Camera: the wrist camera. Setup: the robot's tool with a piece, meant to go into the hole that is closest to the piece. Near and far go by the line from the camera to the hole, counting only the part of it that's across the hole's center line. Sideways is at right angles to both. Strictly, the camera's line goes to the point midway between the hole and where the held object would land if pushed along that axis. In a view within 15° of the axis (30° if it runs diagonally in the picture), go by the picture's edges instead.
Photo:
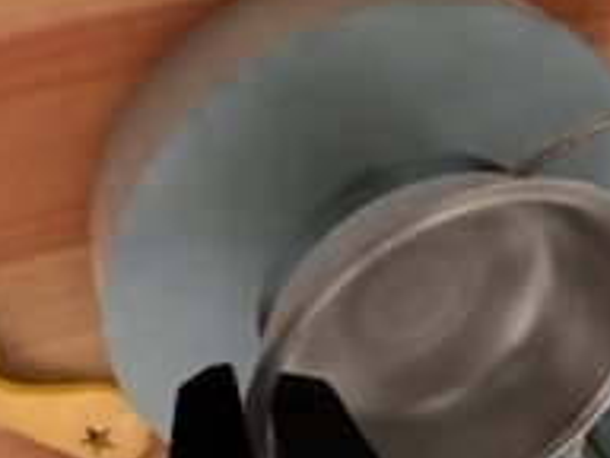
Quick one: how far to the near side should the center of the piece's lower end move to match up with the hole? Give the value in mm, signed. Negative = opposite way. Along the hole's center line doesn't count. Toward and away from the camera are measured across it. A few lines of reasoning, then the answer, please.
Leading end at x=411, y=298, hole at x=407, y=289
Gap along the axis ≈ 13.9 mm
Pushed straight in, it lands at x=388, y=262
Its miss has a component of 33.1 px to the near side
Scale that way ≈ 2.9 px/mm
Offset = 33.1 / 2.9 = 11.4 mm
=> -11.4

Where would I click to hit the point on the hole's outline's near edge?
x=338, y=184

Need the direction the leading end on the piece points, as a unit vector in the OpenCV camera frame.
[-0.39, -0.64, 0.66]

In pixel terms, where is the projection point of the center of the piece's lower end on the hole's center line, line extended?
x=430, y=325

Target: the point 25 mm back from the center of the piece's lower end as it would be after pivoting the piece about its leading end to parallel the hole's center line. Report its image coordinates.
x=460, y=373
